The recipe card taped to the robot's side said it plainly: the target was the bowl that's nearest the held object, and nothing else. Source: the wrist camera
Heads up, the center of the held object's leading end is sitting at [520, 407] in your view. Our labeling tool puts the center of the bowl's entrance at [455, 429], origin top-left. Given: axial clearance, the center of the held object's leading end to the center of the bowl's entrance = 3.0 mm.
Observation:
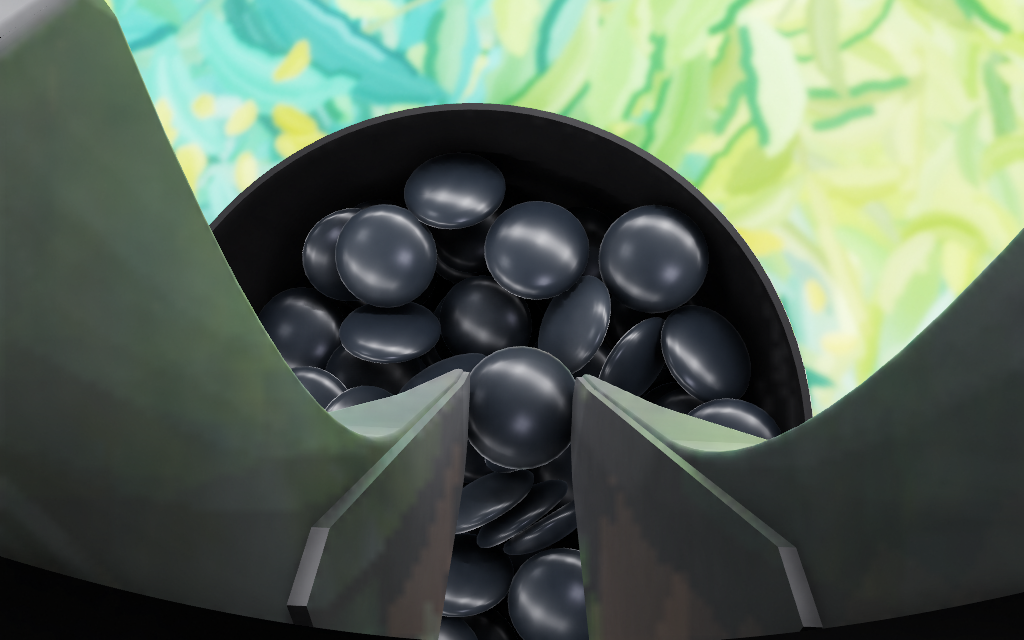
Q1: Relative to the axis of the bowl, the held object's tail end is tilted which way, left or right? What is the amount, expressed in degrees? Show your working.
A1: Leading end at [520, 407]
10 mm back along its center line: [524, 407]
If it were straight, that would be at [516, 404]
The difference has a component of 8.4 px right
At about 5.93 px/mm, that's 8.4 / 5.93 = 1.4 mm
Its tail end leans asin(1.4 / 10) = 8° that way, so its leading end points left
Answer: Right, 8°
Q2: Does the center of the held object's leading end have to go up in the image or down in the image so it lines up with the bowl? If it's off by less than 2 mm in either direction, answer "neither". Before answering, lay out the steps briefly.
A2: Leading end at [520, 407], bowl at [455, 429]
Gap along the axis ≈ 3.0 mm
Pushed straight in, it lands at [521, 408]
Its miss has a component of 20.8 px up in the image
Scale that way ≈ 5.43 px/mm
Offset = 20.8 / 5.43 = 3.8 mm
Answer: Down
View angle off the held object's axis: 4°
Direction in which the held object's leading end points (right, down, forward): [-0.06, 0.11, 0.99]
